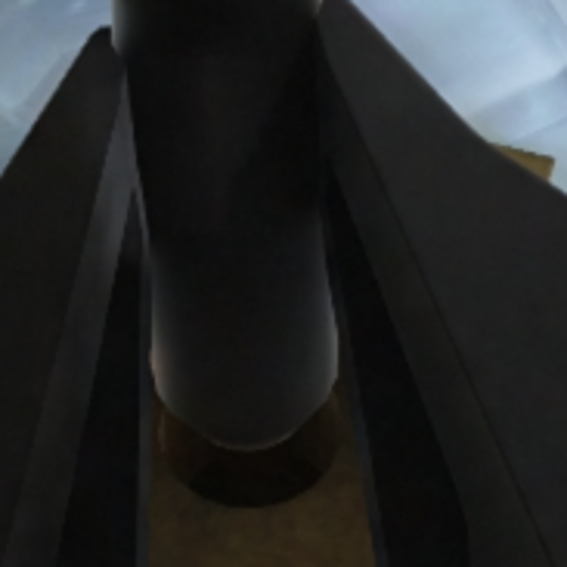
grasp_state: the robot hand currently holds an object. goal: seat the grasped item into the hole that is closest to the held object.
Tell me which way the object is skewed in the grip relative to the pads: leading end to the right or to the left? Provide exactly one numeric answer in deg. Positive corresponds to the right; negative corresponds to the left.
0

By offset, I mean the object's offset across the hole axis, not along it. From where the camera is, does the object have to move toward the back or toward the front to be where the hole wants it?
front

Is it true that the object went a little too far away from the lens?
Yes

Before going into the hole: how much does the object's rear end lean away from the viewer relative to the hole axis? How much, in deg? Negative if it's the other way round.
+3

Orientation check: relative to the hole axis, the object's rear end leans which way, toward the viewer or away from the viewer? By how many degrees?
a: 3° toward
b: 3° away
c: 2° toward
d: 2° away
b
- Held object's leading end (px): (248, 401)
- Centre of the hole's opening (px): (250, 427)
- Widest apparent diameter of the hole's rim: 184 px
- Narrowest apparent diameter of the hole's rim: 156 px
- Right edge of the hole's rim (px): (343, 418)
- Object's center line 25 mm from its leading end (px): (238, 284)
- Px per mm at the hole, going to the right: 8.4
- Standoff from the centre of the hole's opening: 4.2 mm
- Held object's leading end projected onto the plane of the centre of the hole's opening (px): (249, 415)
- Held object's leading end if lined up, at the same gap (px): (249, 412)
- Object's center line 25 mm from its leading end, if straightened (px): (240, 295)
